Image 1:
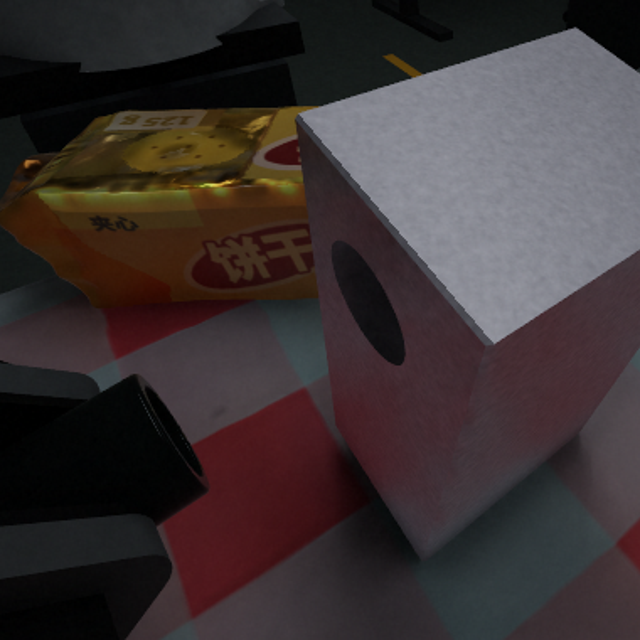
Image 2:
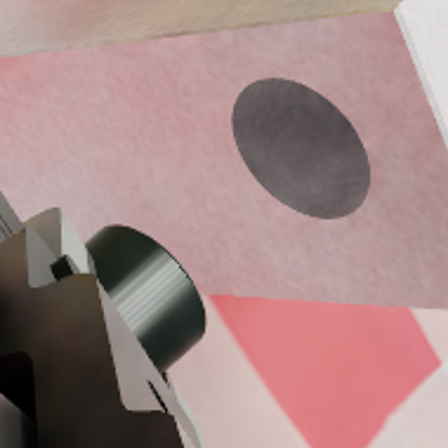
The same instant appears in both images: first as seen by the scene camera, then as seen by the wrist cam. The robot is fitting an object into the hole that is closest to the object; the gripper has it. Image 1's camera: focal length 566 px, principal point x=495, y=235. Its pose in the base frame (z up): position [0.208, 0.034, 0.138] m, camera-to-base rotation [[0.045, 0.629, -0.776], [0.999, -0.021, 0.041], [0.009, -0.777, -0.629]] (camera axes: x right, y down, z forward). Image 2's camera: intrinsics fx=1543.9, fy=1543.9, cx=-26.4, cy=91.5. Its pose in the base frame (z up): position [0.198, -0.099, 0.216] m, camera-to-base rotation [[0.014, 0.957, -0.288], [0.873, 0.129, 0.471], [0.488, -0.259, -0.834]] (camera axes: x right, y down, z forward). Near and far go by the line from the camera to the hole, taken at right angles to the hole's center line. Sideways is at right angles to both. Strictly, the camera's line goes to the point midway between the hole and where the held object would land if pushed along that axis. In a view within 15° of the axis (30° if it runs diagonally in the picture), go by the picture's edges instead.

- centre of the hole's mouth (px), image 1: x=366, y=303
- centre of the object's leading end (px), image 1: x=174, y=431
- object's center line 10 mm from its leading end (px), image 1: x=80, y=489
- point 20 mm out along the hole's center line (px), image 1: x=218, y=381
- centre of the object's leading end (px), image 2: x=150, y=284
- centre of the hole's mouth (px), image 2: x=298, y=149
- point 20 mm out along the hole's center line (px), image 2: x=195, y=241
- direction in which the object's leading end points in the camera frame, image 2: [0.70, -0.52, 0.48]
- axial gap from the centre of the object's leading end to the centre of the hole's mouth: 26.3 mm
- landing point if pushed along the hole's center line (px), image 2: x=287, y=162
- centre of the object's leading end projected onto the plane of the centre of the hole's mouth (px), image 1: x=372, y=322

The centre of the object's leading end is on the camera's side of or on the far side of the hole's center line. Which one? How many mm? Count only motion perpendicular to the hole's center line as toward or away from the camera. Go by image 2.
far side, 3.0 mm

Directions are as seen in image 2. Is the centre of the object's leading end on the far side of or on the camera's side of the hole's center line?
far side

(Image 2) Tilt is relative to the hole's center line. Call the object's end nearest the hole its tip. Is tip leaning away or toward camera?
toward
